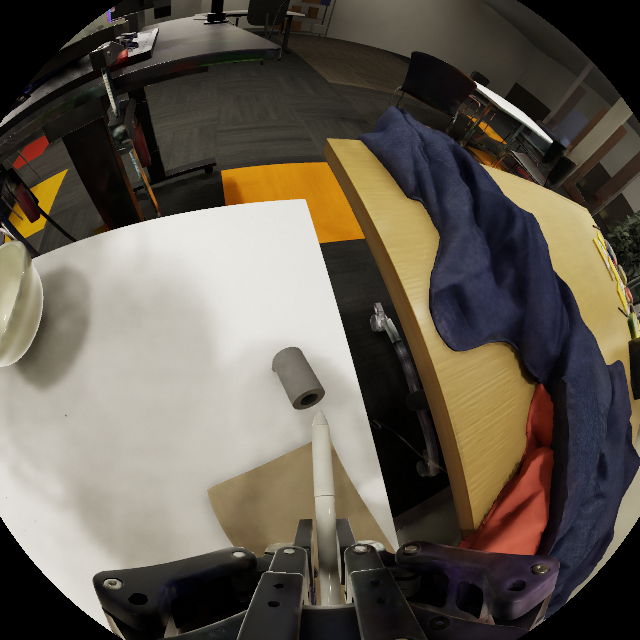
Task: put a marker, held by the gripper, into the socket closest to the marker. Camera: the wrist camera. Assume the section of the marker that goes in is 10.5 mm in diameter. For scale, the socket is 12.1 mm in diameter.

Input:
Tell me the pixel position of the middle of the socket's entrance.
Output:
(309, 399)

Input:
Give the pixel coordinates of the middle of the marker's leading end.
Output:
(319, 410)

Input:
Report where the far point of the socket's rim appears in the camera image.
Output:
(311, 403)

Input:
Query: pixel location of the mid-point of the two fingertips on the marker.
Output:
(323, 534)

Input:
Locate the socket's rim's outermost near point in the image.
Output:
(307, 395)

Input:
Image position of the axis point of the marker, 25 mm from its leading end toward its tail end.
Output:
(321, 450)

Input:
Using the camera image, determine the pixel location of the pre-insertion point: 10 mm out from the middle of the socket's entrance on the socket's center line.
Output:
(316, 412)

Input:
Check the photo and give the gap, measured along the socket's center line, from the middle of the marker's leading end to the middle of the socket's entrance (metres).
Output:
0.0097

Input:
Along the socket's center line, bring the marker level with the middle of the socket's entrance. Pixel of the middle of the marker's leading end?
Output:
(312, 398)

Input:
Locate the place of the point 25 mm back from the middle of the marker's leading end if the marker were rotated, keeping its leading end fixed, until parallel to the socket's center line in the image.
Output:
(339, 445)

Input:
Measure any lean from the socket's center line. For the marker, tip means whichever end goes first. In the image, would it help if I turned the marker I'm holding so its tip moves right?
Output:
No

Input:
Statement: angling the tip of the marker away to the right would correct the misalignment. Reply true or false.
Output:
false
